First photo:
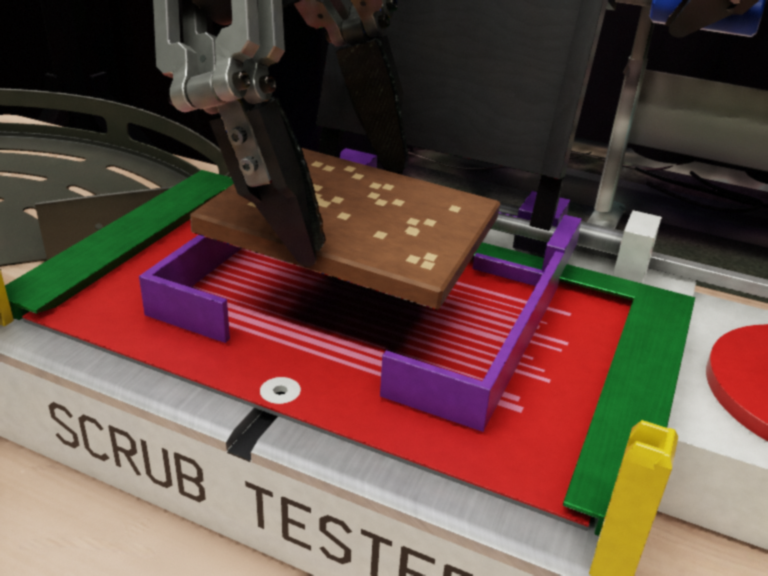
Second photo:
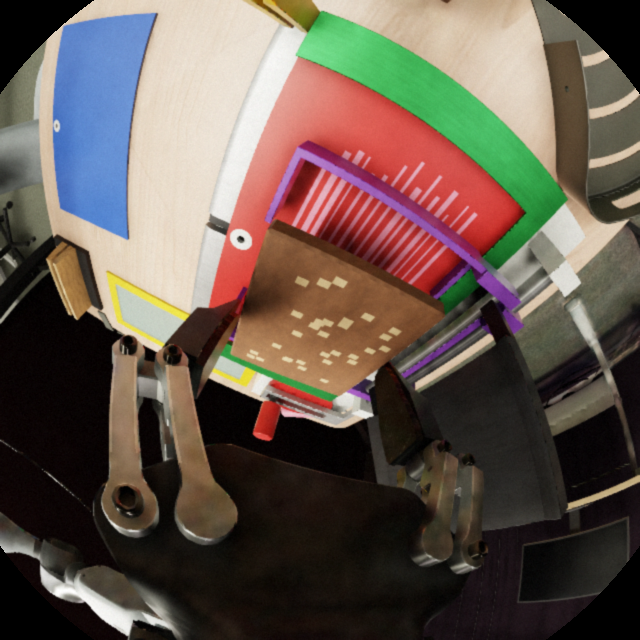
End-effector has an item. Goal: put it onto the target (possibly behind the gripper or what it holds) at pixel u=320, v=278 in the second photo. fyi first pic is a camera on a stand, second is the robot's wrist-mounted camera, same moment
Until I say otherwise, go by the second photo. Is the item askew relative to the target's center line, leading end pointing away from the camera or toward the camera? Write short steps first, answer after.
Leading end at (318, 327)
10 mm back along its center line: (315, 342)
If it were straight, that would be at (315, 342)
The difference has a component of 0.7 px away from the camera
At about 1.22 px/mm, that's 0.7 / 1.22 = 0.6 mm
Its back end leans asin(0.6 / 10) = 3° that way, so its leading end points toward the camera
=> Toward

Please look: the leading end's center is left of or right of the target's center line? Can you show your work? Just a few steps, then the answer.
Leading end at (318, 327), target at (320, 278)
Gap along the axis ≈ 39.9 mm
Pushed straight on, it lands at (330, 280)
Its miss has a component of 9.7 px right
Scale that way ≈ 1.59 px/mm
Offset = 9.7 / 1.59 = 6.1 mm
=> Right

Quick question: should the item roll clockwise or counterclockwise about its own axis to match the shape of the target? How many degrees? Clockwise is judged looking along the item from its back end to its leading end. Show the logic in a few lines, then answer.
Across its leading end, its midline runs from (247, 297) to (382, 354)
Matched to the target, that would run from (248, 294) to (380, 355)
So it's rolled about 3° counterclockwise
=> 3 degrees clockwise

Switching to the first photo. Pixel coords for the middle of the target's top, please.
(348, 314)

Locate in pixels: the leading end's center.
(352, 226)

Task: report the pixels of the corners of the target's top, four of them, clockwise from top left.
(36, 322), (224, 197), (632, 307), (560, 516)

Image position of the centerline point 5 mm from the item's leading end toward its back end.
(353, 215)

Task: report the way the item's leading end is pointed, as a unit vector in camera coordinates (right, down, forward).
[-0.10, 0.83, 0.55]

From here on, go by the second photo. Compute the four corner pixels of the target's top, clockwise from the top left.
(297, 55), (523, 208), (331, 384), (204, 327)

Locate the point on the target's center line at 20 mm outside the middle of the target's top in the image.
(314, 299)

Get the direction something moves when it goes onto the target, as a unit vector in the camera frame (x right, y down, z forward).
[0.18, -0.71, 0.68]

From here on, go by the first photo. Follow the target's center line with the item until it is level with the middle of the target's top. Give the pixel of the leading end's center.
(350, 306)

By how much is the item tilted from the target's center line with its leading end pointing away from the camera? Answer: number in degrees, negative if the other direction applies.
1
